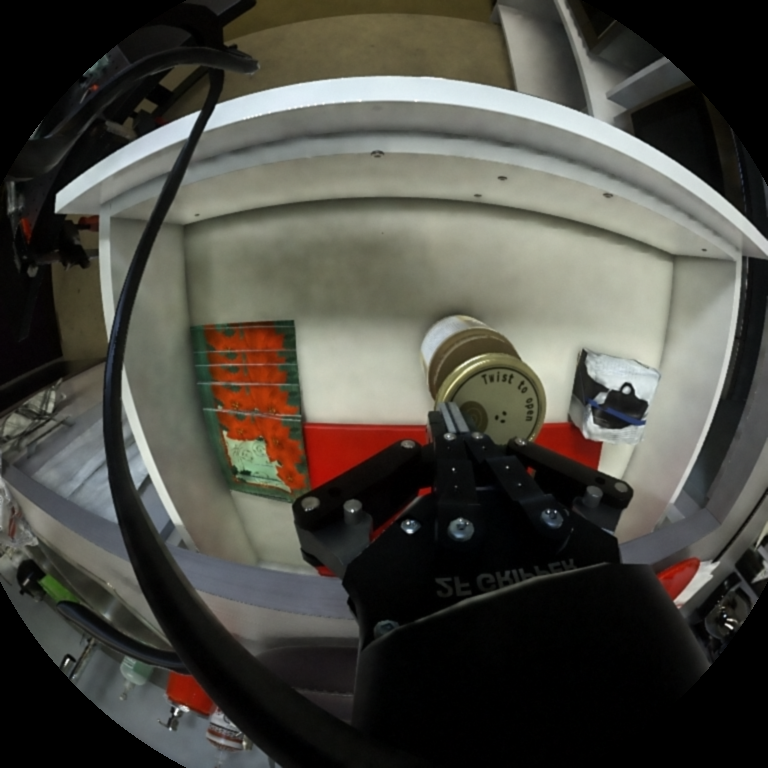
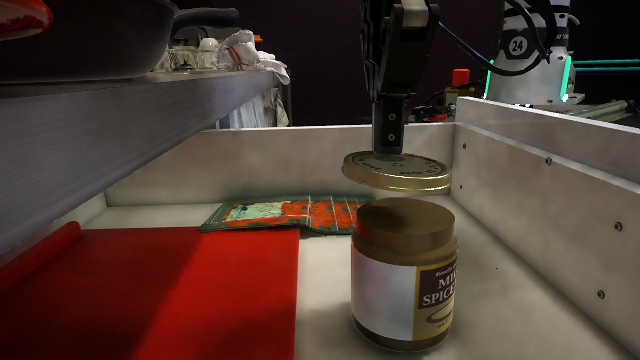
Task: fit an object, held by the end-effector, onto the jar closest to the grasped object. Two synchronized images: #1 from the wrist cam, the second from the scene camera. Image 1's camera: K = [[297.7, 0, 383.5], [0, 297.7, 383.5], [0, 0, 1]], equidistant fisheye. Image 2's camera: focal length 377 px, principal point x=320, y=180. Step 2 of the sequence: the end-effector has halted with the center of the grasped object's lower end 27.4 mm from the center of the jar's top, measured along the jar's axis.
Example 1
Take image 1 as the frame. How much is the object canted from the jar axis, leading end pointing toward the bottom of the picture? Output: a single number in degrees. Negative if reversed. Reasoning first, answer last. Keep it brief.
Leading end at x=490, y=411
10 mm back along its center line: x=496, y=417
If it were straight, that would be at x=495, y=418
The difference has a component of 1.4 px toward the top of the picture
At about 1.53 px/mm, that's 1.4 / 1.53 = 0.9 mm
Its back end leans asin(0.9 / 10) = 5° that way, so its leading end points toward the bottom of the picture
So: 5

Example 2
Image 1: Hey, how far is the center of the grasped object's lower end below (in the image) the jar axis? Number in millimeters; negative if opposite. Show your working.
Leading end at x=490, y=411, jar at x=482, y=384
Gap along the axis ≈ 27.4 mm
Pushed straight on, it lands at x=479, y=394
Its miss has a component of 9.5 px toward the bottom of the picture
Scale that way ≈ 1.34 px/mm
Offset = 9.5 / 1.34 = 7.1 mm
So: 7.1
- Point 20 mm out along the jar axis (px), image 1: x=491, y=396
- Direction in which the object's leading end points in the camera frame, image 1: [0.01, -0.27, 0.96]
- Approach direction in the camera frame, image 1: [0.02, -0.36, 0.93]
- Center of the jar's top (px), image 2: x=404, y=214
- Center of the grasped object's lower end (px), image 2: x=395, y=175
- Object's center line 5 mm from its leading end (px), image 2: x=396, y=168
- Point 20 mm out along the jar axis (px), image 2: x=405, y=186
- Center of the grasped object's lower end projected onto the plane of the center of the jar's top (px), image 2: x=393, y=213
